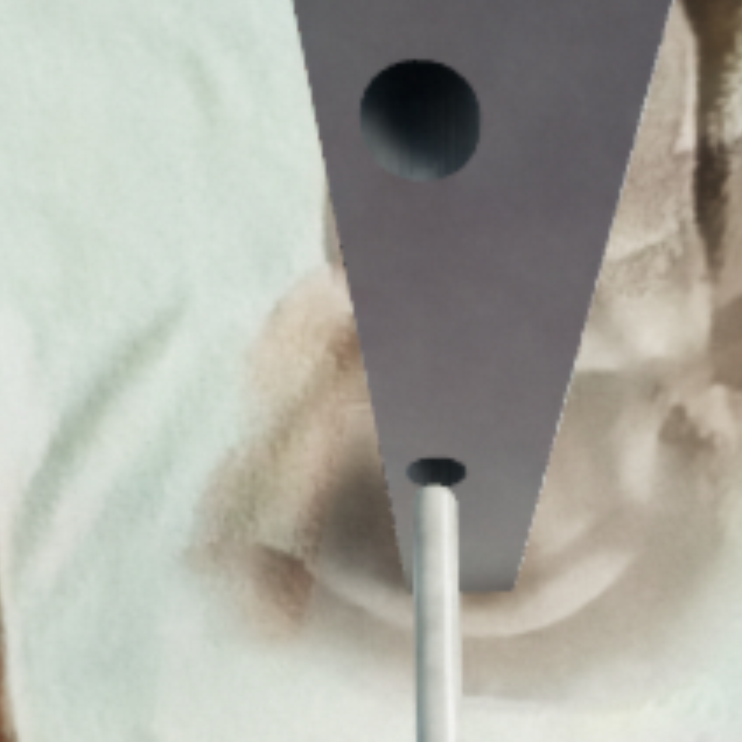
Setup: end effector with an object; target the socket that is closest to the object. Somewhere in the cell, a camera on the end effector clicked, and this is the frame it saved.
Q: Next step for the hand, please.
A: Move the object 0.92 cm nearer to the camera. Then guide it straight in.
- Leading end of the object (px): (434, 493)
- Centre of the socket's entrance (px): (420, 125)
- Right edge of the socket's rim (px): (482, 126)
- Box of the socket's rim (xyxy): [359, 59, 481, 181]
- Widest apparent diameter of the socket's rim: 126 px
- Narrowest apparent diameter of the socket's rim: 120 px
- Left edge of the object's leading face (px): (411, 493)
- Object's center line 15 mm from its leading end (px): (437, 641)
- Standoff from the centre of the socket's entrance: 2.62 cm
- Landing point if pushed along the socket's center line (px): (425, 217)
